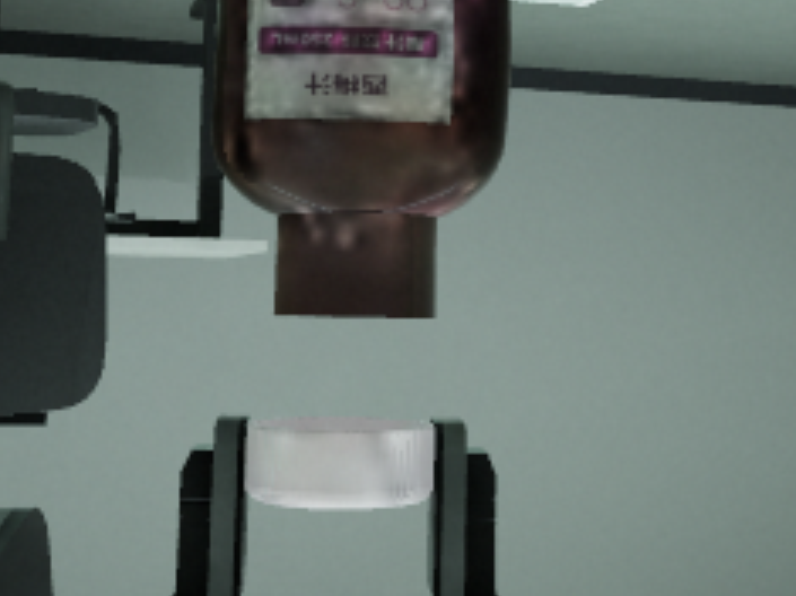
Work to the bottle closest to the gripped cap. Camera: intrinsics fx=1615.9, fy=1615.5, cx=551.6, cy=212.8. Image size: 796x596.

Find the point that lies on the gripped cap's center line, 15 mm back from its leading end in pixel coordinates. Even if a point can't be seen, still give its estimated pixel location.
(339, 492)

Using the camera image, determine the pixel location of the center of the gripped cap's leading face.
(341, 423)

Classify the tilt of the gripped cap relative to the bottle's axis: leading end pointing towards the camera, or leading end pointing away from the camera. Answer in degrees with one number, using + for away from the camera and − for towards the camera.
-0.1

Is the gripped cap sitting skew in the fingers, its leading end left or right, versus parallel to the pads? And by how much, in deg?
Left, 0.1 degrees

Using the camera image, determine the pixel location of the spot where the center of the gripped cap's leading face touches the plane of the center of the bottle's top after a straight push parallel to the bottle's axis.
(344, 316)

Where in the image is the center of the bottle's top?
(355, 316)

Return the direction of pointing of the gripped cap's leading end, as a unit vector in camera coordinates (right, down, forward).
[0.02, -1.00, 0.06]

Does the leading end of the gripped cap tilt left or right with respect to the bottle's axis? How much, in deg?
0.0 degrees

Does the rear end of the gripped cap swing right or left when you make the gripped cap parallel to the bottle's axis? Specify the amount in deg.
0.0 degrees
